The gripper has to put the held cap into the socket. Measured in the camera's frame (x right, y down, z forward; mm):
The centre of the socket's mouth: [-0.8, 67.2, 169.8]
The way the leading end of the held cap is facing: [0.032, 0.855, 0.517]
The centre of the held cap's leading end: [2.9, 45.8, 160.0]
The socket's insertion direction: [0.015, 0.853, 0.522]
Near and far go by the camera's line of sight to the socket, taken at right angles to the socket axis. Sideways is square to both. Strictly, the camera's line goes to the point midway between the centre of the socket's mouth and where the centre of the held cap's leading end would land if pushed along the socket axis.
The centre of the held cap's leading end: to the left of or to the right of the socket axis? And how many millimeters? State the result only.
4 mm right

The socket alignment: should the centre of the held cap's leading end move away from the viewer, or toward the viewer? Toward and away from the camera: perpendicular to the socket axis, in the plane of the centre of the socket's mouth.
toward

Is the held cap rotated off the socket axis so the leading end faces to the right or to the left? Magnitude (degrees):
1° right

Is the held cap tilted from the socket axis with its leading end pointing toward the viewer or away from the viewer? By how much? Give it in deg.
0°
